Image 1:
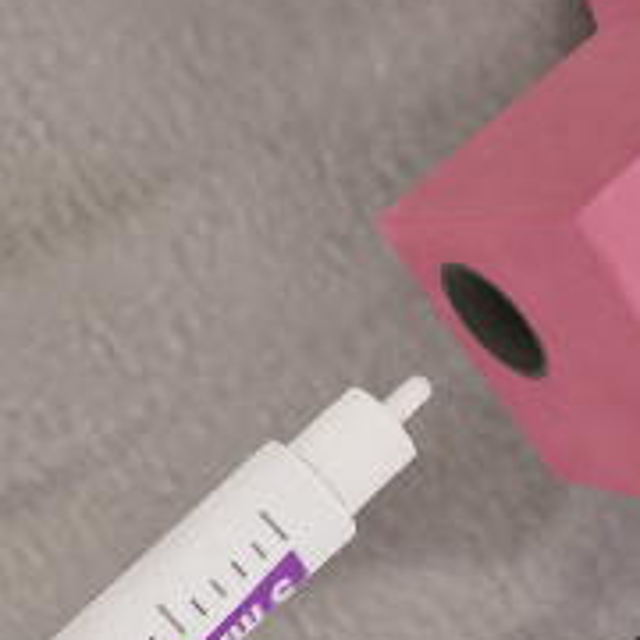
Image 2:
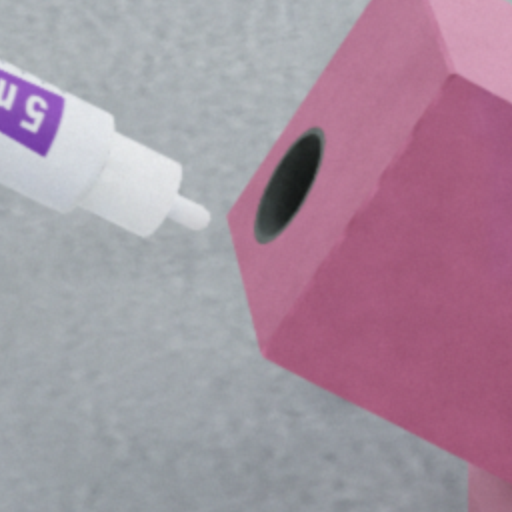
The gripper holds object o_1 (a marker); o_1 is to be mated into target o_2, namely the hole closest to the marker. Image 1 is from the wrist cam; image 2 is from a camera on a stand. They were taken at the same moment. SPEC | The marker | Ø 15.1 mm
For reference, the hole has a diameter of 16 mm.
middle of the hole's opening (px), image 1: (493, 321)
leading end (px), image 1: (427, 380)
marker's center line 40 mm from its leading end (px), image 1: (188, 602)
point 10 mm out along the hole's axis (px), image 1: (434, 374)
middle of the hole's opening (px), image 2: (289, 185)
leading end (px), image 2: (208, 223)
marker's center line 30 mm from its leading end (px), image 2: (20, 131)
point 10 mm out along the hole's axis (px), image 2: (228, 153)
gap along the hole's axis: 8.0 mm
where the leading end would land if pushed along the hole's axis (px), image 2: (256, 248)
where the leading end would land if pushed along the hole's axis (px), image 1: (472, 339)
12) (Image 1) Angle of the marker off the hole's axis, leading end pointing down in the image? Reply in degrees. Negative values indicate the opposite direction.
-1
